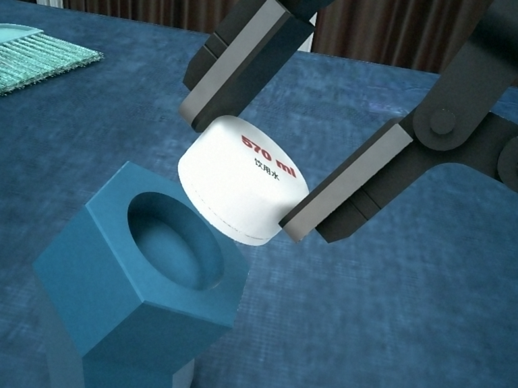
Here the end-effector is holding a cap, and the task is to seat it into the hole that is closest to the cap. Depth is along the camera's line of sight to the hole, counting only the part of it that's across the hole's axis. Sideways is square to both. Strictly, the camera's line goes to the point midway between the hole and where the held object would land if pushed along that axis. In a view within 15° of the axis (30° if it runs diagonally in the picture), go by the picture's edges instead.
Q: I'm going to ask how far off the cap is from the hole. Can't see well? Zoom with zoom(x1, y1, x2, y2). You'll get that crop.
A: zoom(70, 110, 310, 350)
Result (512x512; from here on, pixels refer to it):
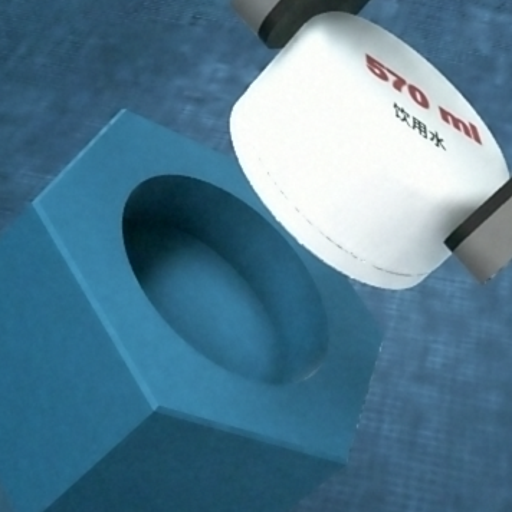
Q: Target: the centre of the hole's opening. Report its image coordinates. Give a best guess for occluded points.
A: [231, 275]
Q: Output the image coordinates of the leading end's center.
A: [330, 190]
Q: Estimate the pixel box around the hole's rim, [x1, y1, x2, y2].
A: [122, 174, 328, 384]
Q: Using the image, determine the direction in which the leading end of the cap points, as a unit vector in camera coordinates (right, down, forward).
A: [-0.66, 0.64, 0.40]
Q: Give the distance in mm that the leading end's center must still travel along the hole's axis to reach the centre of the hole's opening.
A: 20.9 mm
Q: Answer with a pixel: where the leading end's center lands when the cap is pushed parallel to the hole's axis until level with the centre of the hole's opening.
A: [230, 284]
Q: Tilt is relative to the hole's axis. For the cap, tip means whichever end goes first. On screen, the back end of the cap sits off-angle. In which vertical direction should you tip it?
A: Down
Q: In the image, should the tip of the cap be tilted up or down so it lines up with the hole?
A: up
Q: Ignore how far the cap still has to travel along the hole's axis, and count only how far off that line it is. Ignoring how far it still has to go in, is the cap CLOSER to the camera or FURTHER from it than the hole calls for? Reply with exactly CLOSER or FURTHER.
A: CLOSER
